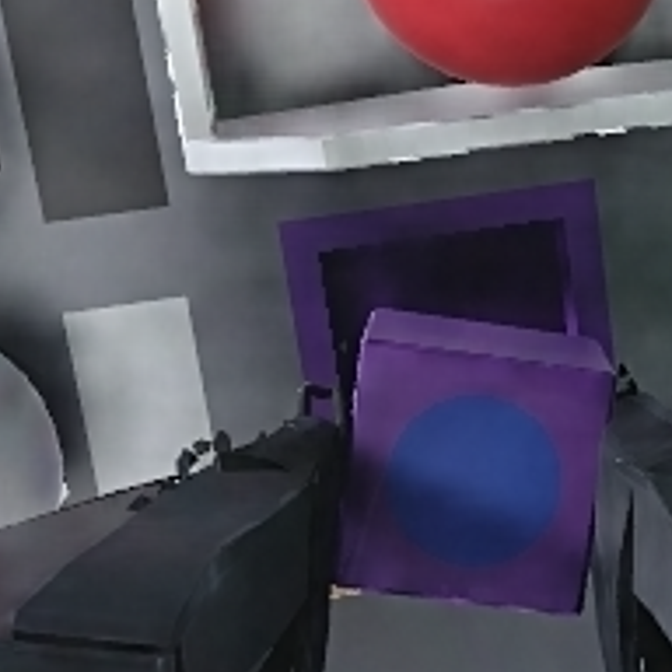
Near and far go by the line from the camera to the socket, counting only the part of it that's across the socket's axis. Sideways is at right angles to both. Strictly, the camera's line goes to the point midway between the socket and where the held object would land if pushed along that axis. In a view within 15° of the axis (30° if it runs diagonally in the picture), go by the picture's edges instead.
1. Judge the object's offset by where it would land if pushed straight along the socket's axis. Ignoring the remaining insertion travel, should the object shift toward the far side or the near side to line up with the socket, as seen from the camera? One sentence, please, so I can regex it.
It should shift toward the near side.
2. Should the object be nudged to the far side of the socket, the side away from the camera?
No
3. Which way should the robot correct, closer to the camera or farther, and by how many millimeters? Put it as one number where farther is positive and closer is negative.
-4.2 mm
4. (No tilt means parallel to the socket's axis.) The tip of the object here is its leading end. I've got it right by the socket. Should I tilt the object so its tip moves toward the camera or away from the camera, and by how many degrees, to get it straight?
Tip toward the camera, 7°
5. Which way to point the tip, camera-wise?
Toward the camera.
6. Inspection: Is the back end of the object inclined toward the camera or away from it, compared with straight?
The back end is inclined 7° toward the camera.
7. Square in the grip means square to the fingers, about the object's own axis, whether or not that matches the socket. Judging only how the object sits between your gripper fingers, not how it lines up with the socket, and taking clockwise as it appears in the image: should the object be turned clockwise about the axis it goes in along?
No
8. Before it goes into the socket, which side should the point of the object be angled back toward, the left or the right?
It should be angled back toward the left.
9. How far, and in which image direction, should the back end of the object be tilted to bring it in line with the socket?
4° to the right
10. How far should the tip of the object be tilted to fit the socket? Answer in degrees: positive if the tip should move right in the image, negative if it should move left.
-4°
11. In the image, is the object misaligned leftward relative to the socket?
Yes
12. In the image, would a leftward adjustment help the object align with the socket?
No
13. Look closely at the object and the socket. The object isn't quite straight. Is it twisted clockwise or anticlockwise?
clockwise
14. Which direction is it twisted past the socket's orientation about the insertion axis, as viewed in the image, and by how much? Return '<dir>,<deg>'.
clockwise,15
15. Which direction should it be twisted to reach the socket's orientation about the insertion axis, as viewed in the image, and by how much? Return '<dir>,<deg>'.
counterclockwise,15
